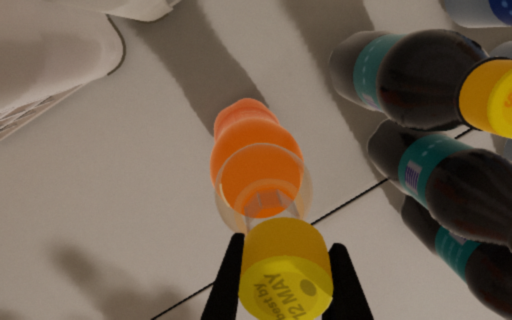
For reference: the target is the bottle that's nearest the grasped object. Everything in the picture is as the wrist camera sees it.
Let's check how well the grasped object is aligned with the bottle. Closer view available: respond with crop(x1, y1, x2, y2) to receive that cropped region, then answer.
crop(190, 120, 390, 320)
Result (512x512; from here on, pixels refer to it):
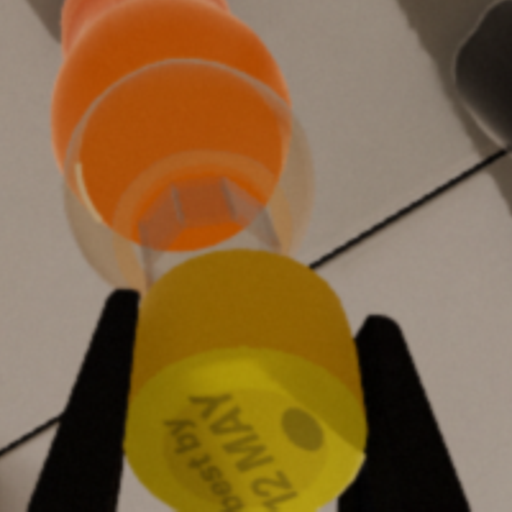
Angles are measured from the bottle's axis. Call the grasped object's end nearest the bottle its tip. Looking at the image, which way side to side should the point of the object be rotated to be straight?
Left
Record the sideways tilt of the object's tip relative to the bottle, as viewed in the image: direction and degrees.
Right, 10°
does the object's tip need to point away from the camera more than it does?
yes
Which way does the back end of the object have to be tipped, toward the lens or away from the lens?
Toward the lens
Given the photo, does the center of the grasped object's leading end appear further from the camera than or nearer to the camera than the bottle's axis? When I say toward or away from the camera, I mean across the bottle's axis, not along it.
nearer
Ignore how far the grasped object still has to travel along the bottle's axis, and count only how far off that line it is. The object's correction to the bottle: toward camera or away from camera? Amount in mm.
Away from camera, 5.4 mm.
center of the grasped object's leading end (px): (240, 336)
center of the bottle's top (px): (215, 279)
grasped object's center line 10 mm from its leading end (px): (242, 392)
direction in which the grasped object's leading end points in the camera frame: [0.04, -0.45, 0.89]
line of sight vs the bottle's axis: 30°
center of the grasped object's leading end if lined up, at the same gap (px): (241, 373)
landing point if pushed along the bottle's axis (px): (214, 247)
